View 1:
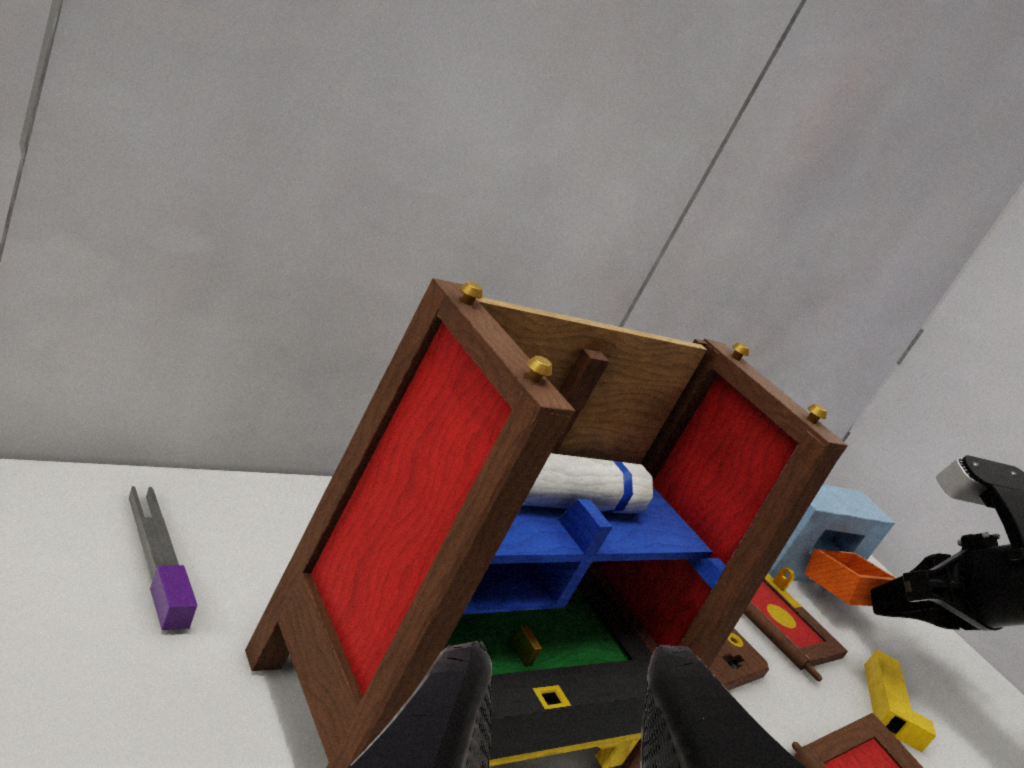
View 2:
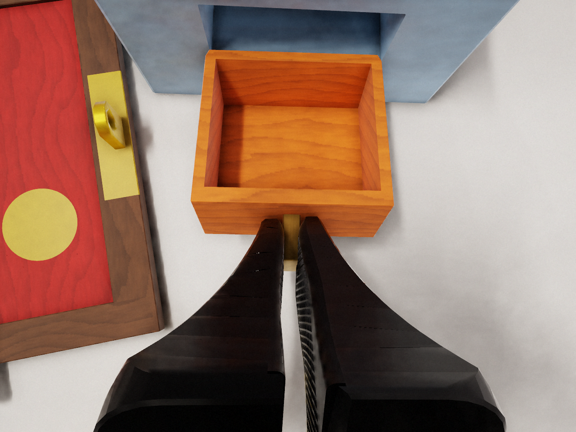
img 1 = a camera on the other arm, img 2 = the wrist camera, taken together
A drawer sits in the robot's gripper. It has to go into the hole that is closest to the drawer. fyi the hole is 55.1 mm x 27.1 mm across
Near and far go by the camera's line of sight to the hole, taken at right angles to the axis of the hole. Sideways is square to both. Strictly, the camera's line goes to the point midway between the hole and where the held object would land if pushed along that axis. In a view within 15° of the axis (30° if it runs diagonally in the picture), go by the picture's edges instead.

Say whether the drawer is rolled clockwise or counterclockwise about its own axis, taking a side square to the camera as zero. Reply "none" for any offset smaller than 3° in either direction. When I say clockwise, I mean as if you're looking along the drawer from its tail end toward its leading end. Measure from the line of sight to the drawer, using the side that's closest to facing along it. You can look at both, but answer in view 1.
counterclockwise

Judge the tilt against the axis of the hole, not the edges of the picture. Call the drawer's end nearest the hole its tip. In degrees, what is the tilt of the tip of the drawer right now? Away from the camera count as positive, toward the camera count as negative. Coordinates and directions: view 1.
+6°

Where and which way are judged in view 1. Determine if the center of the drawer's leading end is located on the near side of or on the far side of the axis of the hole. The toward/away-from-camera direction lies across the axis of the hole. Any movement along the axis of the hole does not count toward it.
far side

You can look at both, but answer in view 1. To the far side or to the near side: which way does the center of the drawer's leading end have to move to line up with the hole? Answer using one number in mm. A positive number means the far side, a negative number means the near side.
-6.2

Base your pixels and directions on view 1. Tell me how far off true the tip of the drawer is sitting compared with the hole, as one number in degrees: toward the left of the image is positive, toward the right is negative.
13°

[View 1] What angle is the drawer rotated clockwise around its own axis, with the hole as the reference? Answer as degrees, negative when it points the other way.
-1
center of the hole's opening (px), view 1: x=837, y=544
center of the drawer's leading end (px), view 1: x=828, y=562
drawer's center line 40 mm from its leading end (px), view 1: x=864, y=585
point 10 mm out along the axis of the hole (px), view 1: x=844, y=552
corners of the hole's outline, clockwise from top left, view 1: x=825, y=529, x=865, y=535, x=848, y=558, x=808, y=553
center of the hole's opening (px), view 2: x=299, y=37
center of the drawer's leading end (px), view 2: x=292, y=77
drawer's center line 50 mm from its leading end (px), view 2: x=291, y=217
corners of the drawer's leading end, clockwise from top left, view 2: x=207, y=48, x=379, y=53, x=363, y=102, x=217, y=98
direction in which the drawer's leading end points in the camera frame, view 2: [0.01, -0.93, 0.37]
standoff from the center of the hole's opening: 4.4 mm
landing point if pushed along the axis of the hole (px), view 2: x=292, y=65
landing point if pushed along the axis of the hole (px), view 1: x=825, y=559

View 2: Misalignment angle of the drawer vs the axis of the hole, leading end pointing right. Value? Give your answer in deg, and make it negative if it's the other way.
-1

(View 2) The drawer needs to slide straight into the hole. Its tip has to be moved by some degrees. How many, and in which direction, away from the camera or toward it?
14 degrees, toward the camera.

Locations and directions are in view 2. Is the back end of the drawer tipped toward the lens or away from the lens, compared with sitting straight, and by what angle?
Toward the lens, 14°
